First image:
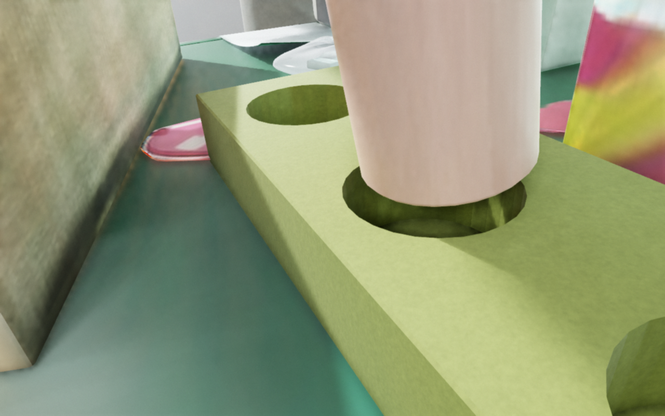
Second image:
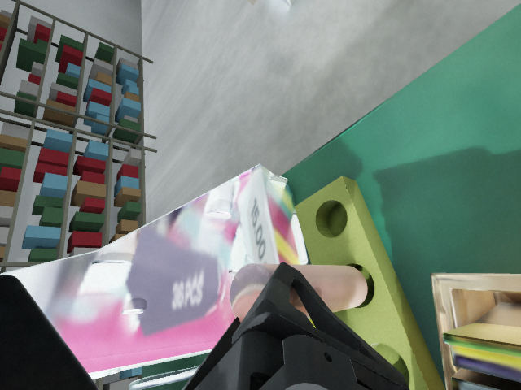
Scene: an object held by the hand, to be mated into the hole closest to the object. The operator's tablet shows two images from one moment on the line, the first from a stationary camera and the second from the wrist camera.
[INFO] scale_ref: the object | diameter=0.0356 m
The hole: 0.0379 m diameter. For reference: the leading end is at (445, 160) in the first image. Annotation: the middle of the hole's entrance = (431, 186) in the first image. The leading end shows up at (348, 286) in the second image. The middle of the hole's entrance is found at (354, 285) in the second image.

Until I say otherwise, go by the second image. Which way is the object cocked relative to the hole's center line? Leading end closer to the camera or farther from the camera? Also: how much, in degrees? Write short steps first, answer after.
If it were straight, the object would be seen about 33° from end-on
It's seen about 24° from end-on
Its rear end leans 33 - 24 = 9° closer to the camera, so its leading end points farther from the camera
=> farther, 9°

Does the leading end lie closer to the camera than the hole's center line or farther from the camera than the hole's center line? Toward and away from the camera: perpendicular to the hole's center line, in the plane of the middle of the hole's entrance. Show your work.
The second image: leading end at (348, 286), hole at (354, 285)
The first image: leading end at (445, 160), hole at (431, 186)
Let g be the gap along the axis, d the offset away from the second image's camera, and s the offset downward in the second image
s ≈ 0.4 mm
In the second image it looks 5.5 mm out along the axis: 0.53 g + 0.85 d = 5.5
In the first image it looks 5.5 mm out along the axis: 0.88 g + 0.21 d + 0.43 s = 5.5
Solving: g = 5.3 mm, d = 3.2 mm
=> farther
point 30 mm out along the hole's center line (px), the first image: (438, 41)
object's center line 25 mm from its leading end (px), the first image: (434, 40)
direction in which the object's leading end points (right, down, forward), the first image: [0.21, 0.82, 0.53]
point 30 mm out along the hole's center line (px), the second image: (334, 286)
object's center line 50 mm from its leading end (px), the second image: (320, 289)
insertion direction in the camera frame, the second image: [0.75, 0.16, 0.64]
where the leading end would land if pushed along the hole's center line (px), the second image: (351, 286)
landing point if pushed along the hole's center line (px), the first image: (444, 183)

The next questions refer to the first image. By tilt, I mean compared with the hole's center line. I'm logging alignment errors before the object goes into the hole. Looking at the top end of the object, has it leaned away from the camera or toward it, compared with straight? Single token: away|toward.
toward

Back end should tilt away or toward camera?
away
